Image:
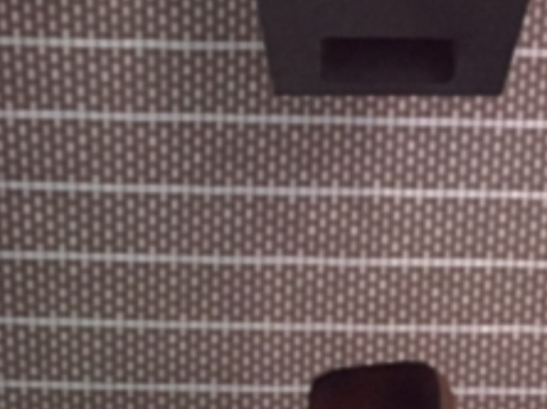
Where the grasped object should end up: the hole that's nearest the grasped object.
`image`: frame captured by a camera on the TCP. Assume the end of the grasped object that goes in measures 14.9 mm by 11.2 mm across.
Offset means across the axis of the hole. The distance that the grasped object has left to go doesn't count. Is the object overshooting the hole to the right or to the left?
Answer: left

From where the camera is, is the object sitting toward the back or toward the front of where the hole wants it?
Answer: back
